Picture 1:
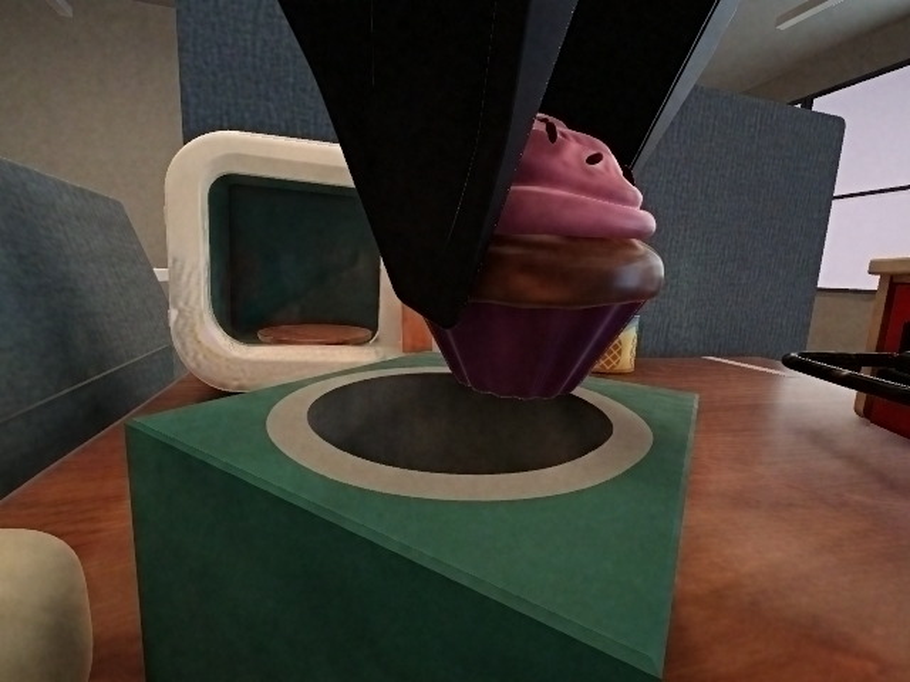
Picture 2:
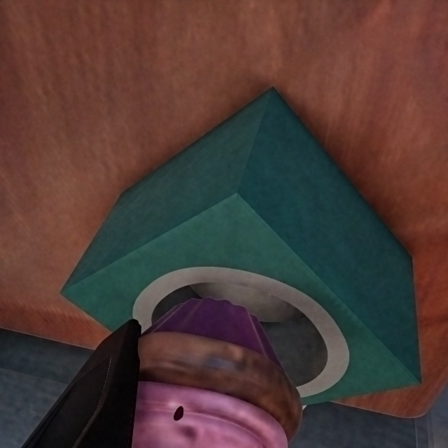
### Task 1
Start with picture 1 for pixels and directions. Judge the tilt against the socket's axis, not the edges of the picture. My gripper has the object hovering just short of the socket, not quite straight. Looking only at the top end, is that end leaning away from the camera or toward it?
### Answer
Toward the camera.
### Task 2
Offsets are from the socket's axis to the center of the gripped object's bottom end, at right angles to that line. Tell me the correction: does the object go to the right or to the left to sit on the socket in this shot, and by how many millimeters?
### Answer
To the left, 10.9 millimeters
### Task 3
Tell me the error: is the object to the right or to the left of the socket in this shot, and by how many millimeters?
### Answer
To the right, 10.9 millimeters
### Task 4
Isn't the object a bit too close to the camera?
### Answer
No
